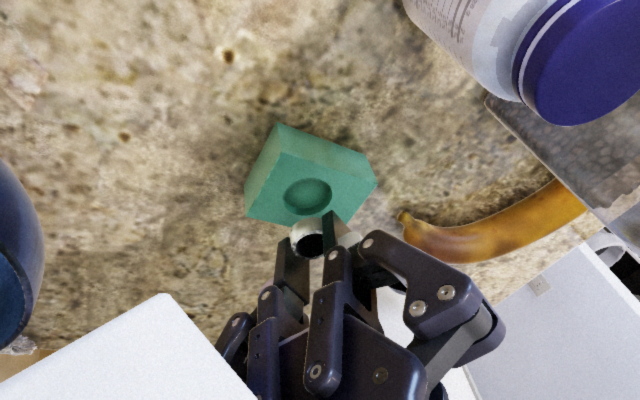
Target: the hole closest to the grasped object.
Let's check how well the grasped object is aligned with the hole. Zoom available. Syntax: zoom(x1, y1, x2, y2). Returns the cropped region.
zoom(270, 150, 370, 250)
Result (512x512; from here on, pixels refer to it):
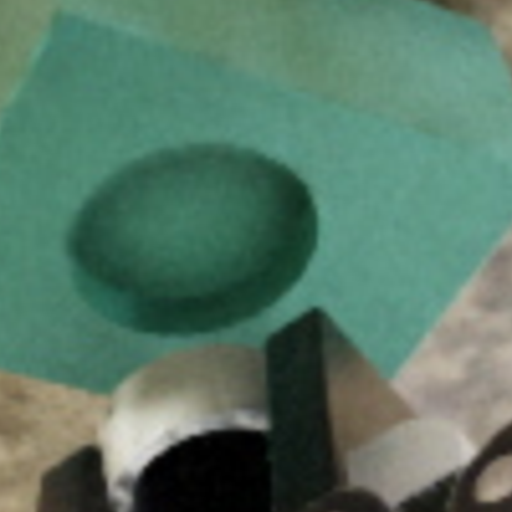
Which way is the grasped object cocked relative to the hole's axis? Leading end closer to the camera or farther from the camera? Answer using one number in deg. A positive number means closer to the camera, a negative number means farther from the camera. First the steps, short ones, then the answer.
Leading end at (206, 418)
10 mm back along its center line: (220, 485)
If it were straight, that would be at (220, 486)
The difference has a component of 0.9 px closer to the camera
At about 5.98 px/mm, that's 0.9 / 5.98 = 0.2 mm
Its back end leans asin(0.2 / 10) = 1° that way, so its leading end points farther from the camera
Answer: -1
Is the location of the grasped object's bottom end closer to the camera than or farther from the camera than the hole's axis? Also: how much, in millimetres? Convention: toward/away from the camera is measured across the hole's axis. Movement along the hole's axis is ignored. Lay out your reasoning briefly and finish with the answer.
Leading end at (206, 418), hole at (193, 243)
Gap along the axis ≈ 20.0 mm
Pushed straight in, it lands at (179, 295)
Its miss has a component of 47.6 px farther from the camera
Scale that way ≈ 6.14 px/mm
Offset = 47.6 / 6.14 = 7.8 mm
Answer: Farther, 7.8 mm
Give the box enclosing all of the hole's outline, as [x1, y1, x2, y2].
[65, 143, 318, 335]
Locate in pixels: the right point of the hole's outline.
(318, 215)
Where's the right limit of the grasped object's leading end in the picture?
(310, 395)
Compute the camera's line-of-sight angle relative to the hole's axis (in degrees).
43°
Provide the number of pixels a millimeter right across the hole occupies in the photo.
8.6
